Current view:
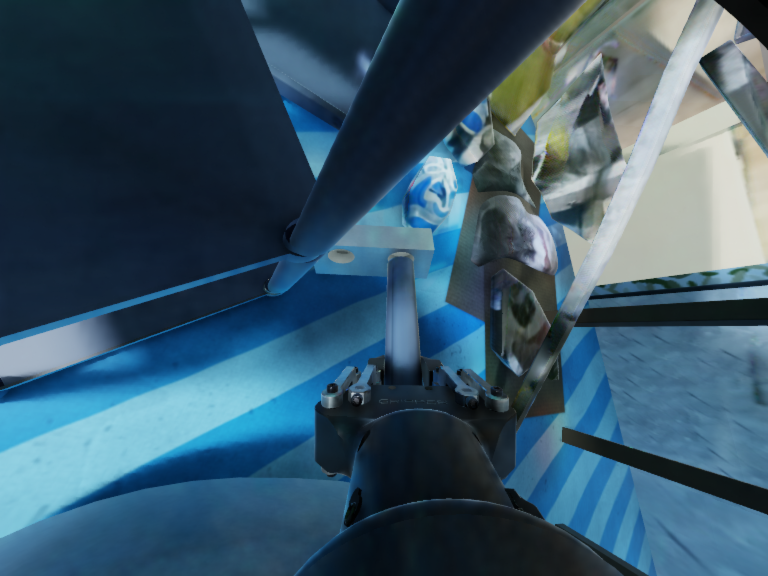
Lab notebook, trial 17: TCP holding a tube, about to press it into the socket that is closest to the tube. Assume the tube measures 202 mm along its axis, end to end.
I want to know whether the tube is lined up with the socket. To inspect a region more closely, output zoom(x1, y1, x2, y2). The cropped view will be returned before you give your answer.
zoom(340, 190, 480, 330)
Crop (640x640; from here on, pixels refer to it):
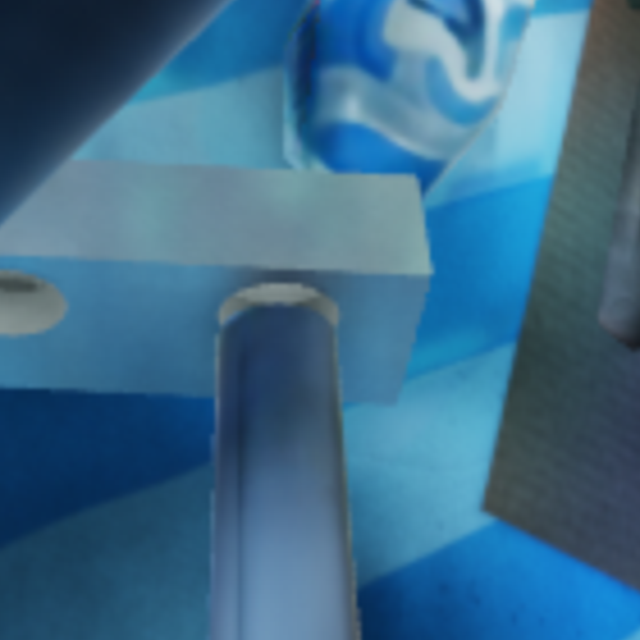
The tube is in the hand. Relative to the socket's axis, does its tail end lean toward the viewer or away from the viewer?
Toward
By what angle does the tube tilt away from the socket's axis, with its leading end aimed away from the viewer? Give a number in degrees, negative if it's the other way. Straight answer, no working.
+5
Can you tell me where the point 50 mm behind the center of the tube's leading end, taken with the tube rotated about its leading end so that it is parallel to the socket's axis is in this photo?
(280, 477)
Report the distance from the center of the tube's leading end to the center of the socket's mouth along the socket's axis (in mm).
8.2 mm
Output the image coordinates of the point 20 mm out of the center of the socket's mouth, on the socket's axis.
(279, 367)
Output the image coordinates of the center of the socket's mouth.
(278, 317)
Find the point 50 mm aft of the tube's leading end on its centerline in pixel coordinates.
(279, 466)
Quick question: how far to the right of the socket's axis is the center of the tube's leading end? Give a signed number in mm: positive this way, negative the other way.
-0.6
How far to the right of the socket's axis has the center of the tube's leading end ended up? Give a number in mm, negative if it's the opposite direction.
-0.6
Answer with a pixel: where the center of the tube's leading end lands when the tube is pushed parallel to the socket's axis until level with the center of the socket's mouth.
(276, 315)
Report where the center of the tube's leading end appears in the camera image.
(276, 336)
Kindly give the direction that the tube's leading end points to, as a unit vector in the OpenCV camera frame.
[0.03, -0.72, 0.70]
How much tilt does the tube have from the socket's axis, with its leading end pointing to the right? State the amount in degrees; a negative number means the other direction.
0
